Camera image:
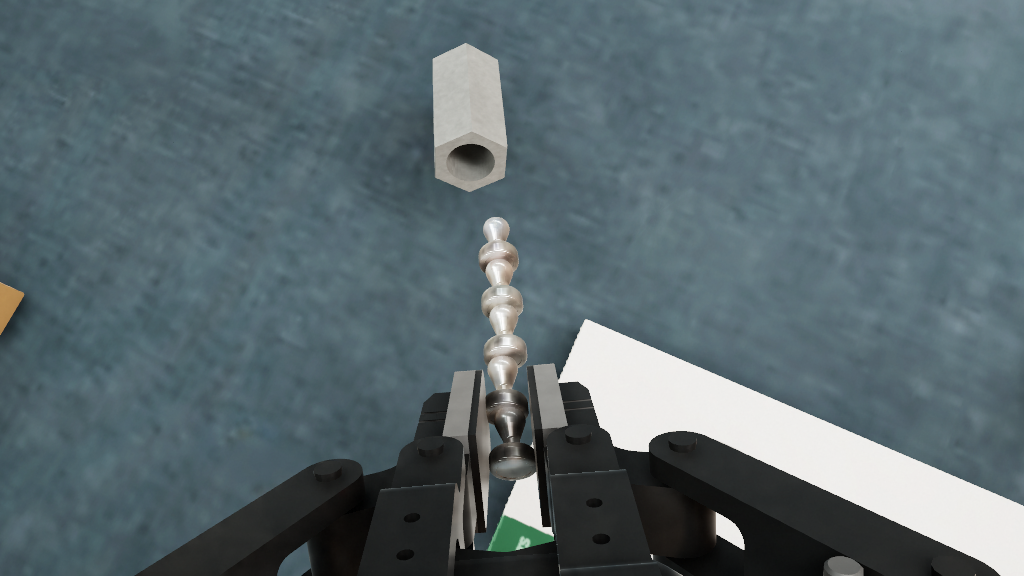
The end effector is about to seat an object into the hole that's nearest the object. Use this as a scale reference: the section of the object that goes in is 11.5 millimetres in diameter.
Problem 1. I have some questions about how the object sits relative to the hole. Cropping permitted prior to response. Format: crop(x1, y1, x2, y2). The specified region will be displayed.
crop(340, 120, 600, 380)
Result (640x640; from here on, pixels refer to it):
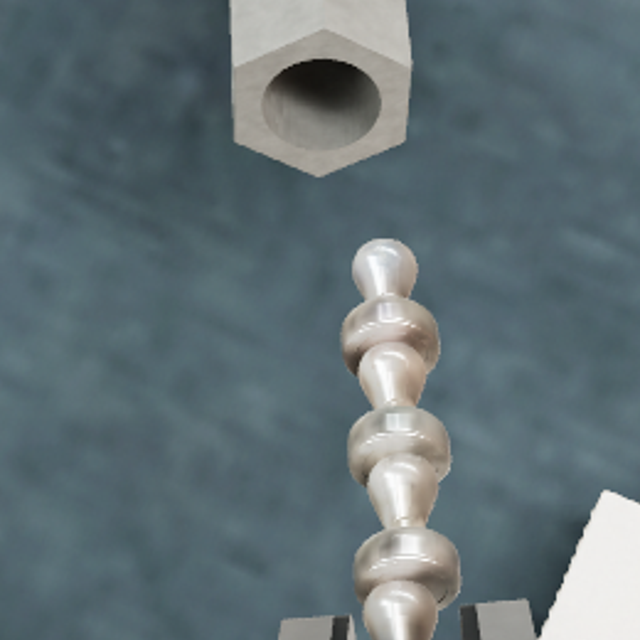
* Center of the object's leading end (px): (383, 254)
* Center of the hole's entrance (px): (321, 105)
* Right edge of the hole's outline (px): (382, 101)
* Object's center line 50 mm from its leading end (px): (408, 606)
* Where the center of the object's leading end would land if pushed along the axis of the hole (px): (370, 103)
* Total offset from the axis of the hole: 6 mm
